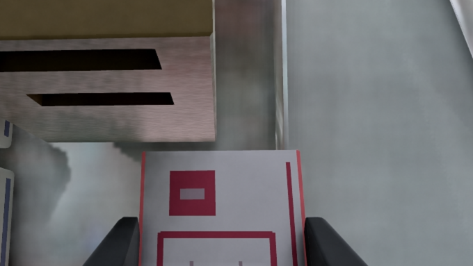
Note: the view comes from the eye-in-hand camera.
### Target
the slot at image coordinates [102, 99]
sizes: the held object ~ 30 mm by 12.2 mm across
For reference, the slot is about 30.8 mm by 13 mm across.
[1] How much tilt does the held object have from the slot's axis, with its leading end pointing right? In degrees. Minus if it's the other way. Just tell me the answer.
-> 1
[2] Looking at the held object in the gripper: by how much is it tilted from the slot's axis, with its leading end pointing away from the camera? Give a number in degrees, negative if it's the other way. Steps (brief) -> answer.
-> If it were straight, the held object would be seen about 83° from end-on
It's seen about 71° from end-on
Its rear end leans 83 - 71 = 12° closer to the camera, so its leading end points farther from the camera
Answer: 12
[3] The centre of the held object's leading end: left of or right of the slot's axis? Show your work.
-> Leading end at (220, 160), slot at (102, 99)
Gap along the axis ≈ 14.2 mm
Pushed straight in, it lands at (219, 90)
Its miss has a component of 116.6 px right
Scale that way ≈ 4.71 px/mm
Offset = 116.6 / 4.71 = 24.8 mm
Answer: right
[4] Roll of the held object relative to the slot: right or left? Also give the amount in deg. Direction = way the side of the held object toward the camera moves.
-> 1° left
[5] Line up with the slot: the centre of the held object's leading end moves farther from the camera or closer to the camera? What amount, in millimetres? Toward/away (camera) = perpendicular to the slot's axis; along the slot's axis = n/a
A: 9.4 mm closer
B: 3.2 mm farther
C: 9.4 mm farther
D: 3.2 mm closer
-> C
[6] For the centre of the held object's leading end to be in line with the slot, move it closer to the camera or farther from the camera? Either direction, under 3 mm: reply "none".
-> farther
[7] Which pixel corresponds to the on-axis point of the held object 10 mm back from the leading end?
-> (221, 210)
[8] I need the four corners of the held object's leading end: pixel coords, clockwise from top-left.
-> (141, 151), (299, 149), (293, 168), (149, 170)
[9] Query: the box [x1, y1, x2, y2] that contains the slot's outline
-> [24, 91, 174, 106]
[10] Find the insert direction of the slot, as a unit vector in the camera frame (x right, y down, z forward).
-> [0.00, -0.96, 0.27]
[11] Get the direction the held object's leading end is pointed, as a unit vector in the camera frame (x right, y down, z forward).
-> [0.02, -0.89, 0.46]
